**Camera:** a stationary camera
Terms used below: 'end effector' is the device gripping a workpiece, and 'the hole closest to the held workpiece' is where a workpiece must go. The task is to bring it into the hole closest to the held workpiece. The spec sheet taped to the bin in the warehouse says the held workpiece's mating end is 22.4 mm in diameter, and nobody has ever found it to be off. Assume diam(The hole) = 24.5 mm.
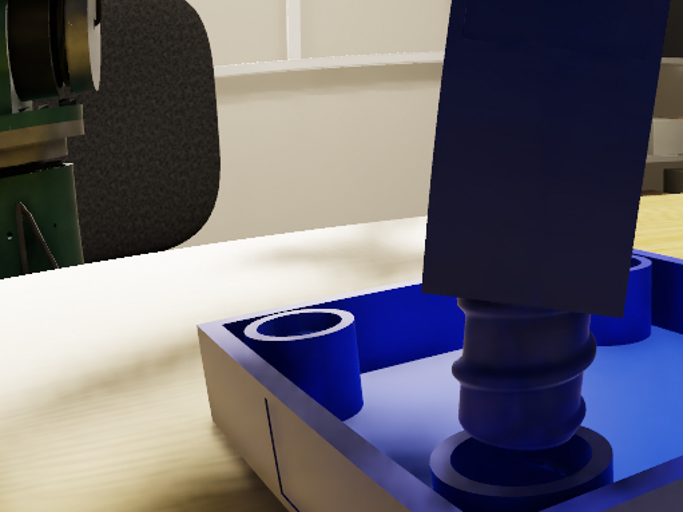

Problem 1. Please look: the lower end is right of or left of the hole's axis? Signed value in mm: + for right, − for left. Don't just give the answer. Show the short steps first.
Lower end at (517, 425), hole at (521, 453)
Gap along the axis ≈ 5.4 mm
Pushed straight in, it lands at (519, 455)
Its miss has a component of 1.7 px left
Scale that way ≈ 5.83 px/mm
Offset = 1.7 / 5.83 = 0.3 mm
=> -0.3
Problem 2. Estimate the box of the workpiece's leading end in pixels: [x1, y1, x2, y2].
[457, 402, 576, 452]
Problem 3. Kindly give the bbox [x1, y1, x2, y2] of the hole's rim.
[449, 426, 592, 486]
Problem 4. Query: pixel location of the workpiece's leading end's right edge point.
(577, 430)
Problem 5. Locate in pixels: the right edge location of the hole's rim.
(592, 449)
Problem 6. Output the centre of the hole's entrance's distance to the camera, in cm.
14.6 cm
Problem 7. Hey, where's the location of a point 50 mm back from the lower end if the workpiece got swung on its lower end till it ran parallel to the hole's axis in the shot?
(506, 122)
